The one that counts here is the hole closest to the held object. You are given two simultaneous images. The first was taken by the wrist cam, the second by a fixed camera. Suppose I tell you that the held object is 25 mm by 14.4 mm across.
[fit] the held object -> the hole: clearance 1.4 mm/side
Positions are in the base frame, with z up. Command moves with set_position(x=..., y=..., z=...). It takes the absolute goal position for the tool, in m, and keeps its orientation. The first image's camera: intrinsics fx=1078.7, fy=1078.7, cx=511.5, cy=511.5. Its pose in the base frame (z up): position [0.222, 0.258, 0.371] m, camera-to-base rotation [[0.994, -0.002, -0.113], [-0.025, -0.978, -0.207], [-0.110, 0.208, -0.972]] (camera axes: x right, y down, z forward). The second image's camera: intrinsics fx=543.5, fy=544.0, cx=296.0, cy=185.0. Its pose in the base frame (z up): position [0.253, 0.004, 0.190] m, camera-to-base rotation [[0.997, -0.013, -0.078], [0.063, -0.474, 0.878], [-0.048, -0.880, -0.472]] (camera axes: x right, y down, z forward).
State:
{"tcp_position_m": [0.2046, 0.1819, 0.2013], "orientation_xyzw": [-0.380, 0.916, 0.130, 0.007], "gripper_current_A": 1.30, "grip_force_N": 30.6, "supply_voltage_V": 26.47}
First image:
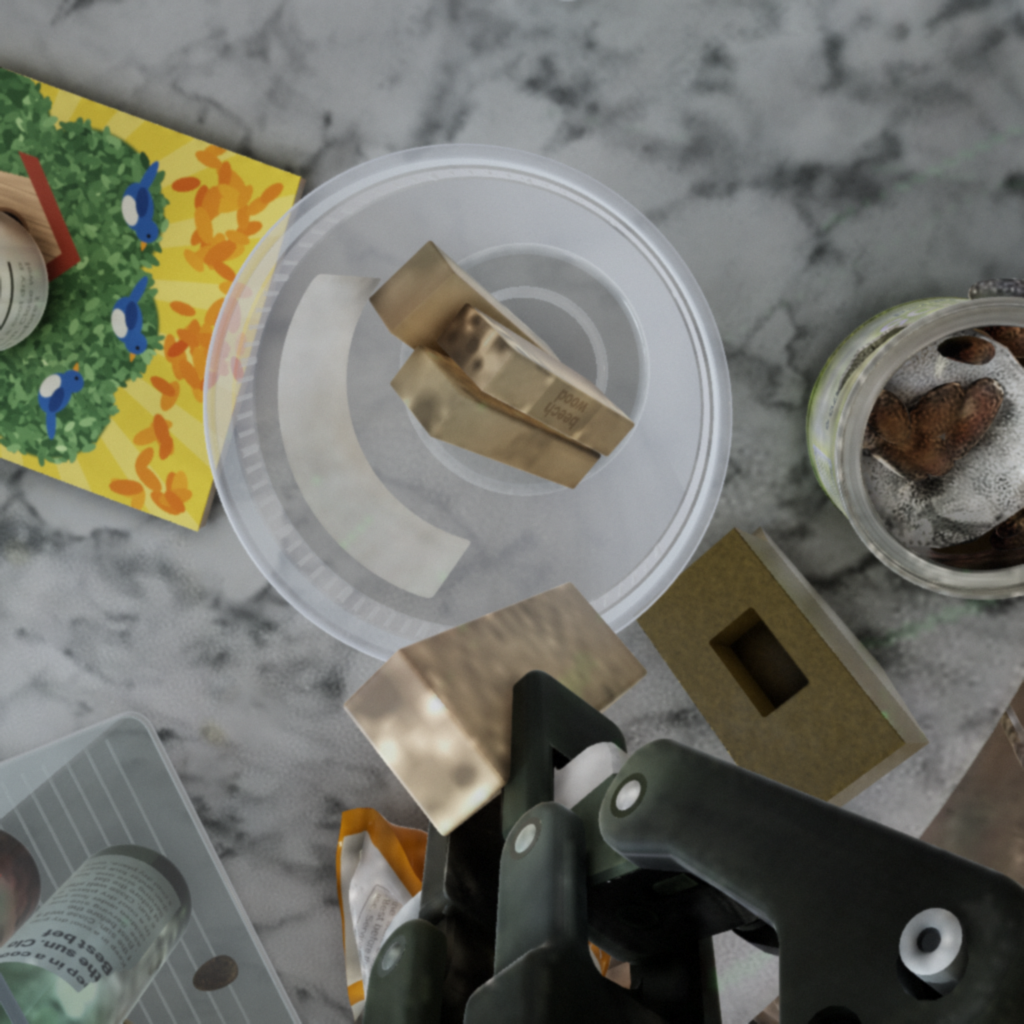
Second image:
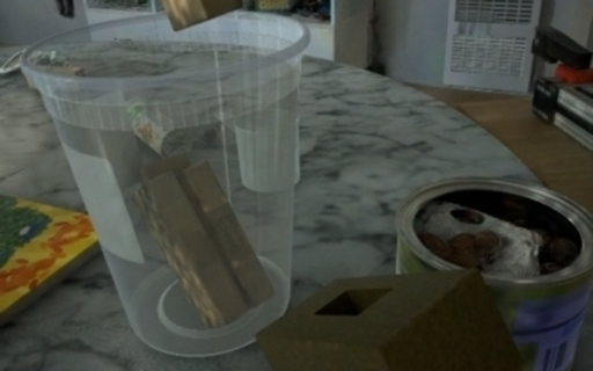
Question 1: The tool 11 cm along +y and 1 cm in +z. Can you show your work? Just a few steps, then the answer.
Now at [0.2046, 0.1819, 0.2013]
Move by [0.0000, 0.1100, 0.0100]
x: 0.2046 + 0.0000 = 0.2046
y: 0.1819 + 0.1100 = 0.2919
z: 0.2013 + 0.0100 = 0.2113
Answer: set_position(x=0.2046, y=0.2919, z=0.2113)
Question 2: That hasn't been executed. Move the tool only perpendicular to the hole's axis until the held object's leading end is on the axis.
set_position(x=0.2048, y=0.1842, z=0.2004)
